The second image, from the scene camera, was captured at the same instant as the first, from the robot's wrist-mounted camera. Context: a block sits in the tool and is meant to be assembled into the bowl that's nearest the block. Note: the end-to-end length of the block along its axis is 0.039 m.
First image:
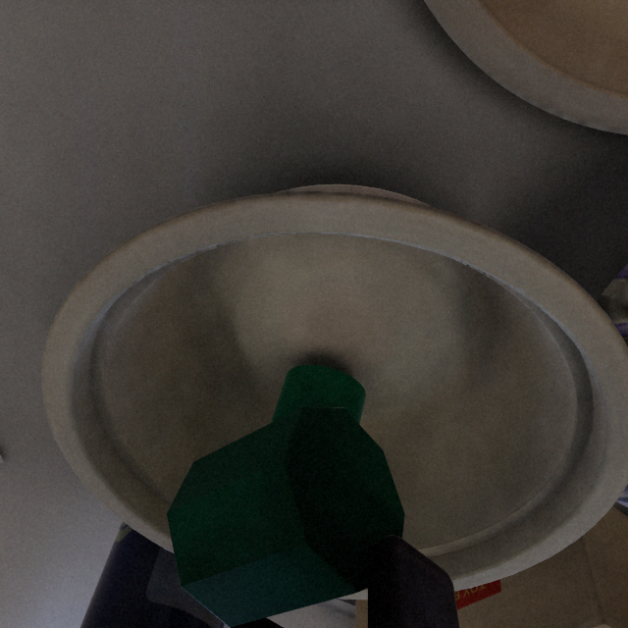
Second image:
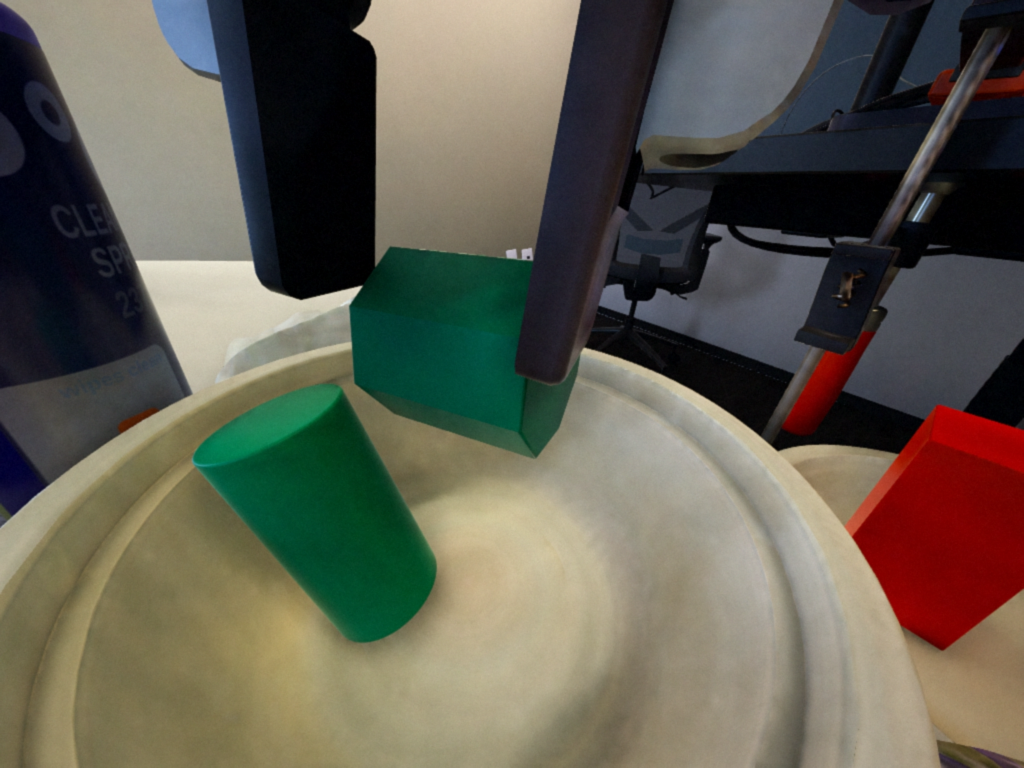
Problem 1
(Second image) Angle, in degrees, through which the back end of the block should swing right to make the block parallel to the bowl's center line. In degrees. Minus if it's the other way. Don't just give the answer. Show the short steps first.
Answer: Leading end at [476, 421]
30 mm back along its center line: [483, 297]
If it were straight, that would be at [477, 301]
The difference has a component of 7.1 px right
At about 4.74 px/mm, that's 7.1 / 4.74 = 1.5 mm
Its back end leans asin(1.5 / 30) = 3° that way, so its leading end points left
Answer: -3
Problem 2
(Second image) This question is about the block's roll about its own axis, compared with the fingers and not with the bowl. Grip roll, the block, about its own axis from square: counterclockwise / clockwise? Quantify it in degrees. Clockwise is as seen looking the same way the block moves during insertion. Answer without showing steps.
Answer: clockwise, 6°
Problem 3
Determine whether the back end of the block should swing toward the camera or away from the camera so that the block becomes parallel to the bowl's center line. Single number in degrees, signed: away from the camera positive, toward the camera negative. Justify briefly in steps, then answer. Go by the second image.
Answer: If it were straight, the block would be seen about 55° from end-on
It's seen about 63° from end-on
Its back end leans 63 - 55 = 8° away from the camera, so its leading end points toward the camera
Answer: -8
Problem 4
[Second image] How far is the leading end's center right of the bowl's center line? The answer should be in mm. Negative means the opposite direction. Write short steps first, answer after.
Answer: Leading end at [476, 421], bowl at [465, 447]
Gap along the axis ≈ 3.0 mm
Pushed straight in, it lands at [475, 431]
Its miss has a component of 10.2 px right
Scale that way ≈ 4.14 px/mm
Offset = 10.2 / 4.14 = 2.5 mm
Answer: 2.5
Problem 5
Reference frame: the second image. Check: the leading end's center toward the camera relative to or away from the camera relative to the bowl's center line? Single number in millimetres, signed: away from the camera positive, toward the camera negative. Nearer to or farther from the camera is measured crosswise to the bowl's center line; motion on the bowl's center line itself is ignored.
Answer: 6.4
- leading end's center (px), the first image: [307, 454]
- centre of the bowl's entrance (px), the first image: [328, 457]
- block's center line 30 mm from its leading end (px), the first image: [275, 553]
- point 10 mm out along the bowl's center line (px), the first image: [324, 488]
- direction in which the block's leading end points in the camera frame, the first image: [0.22, -0.53, 0.82]
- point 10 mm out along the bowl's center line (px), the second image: [465, 412]
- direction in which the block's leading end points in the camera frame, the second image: [-0.09, 0.93, 0.34]
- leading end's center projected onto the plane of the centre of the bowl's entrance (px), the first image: [308, 445]
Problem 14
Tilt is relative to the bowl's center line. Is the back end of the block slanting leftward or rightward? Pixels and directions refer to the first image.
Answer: It slants leftward.
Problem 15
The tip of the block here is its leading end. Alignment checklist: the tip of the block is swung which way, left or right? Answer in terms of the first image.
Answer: right
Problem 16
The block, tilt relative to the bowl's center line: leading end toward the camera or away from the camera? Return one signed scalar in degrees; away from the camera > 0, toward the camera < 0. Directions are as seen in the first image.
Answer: 5
